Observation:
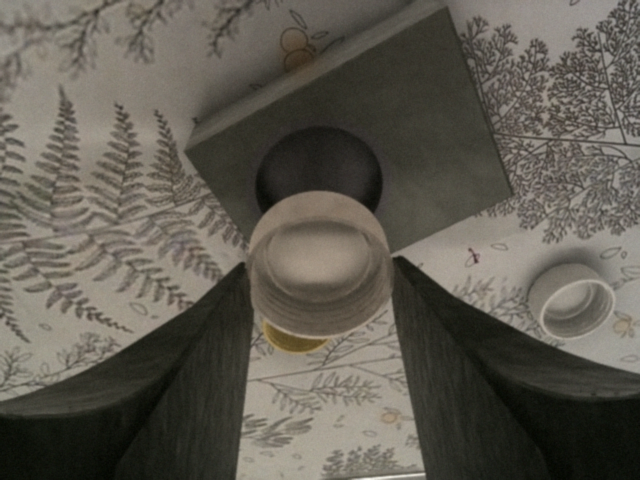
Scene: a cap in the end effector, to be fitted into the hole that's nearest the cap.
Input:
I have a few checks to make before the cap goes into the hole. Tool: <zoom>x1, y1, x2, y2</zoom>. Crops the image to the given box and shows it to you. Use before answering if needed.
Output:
<zoom>180, 50, 510, 380</zoom>
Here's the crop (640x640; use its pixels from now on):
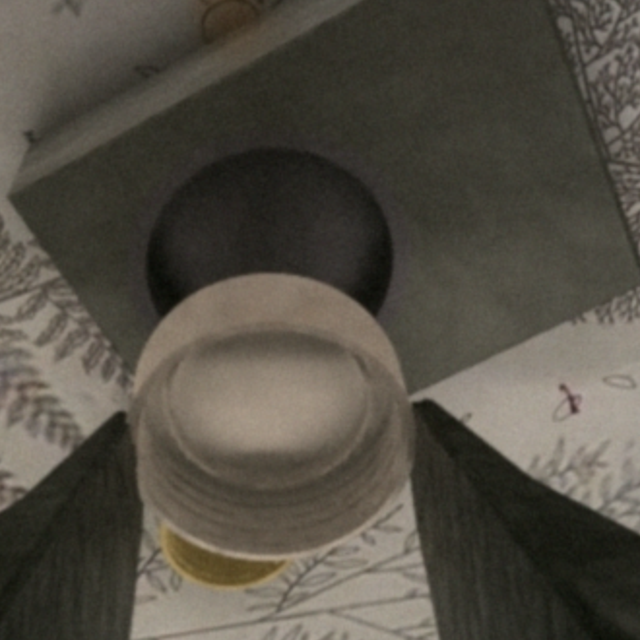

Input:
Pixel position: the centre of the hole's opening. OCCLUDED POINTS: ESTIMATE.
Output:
[270, 268]

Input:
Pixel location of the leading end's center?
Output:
[268, 387]

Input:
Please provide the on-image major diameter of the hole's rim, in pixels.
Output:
248 px

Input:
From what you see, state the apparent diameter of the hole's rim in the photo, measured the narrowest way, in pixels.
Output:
226 px

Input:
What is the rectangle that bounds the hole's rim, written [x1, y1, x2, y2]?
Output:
[145, 147, 392, 375]

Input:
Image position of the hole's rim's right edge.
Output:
[393, 248]

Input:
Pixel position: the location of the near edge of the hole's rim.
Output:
[251, 149]

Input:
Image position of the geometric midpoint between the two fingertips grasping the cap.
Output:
[268, 392]

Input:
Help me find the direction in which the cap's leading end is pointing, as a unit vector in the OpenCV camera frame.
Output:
[-0.02, -0.52, 0.86]

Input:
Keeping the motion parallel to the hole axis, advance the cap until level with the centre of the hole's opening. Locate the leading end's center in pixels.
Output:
[258, 323]

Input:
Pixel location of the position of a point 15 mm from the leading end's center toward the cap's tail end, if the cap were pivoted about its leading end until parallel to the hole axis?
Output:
[276, 443]

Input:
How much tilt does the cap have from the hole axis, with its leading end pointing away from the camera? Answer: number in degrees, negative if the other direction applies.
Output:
0

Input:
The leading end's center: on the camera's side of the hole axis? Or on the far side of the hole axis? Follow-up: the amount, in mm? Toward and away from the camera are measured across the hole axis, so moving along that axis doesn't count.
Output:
far side, 10 mm

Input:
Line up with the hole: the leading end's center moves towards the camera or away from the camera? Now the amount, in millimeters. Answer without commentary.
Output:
towards, 10 mm

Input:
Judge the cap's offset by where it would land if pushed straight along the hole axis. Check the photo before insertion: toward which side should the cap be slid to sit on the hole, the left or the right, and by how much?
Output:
The right, 3 mm

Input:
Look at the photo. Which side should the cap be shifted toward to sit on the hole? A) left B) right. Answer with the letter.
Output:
B
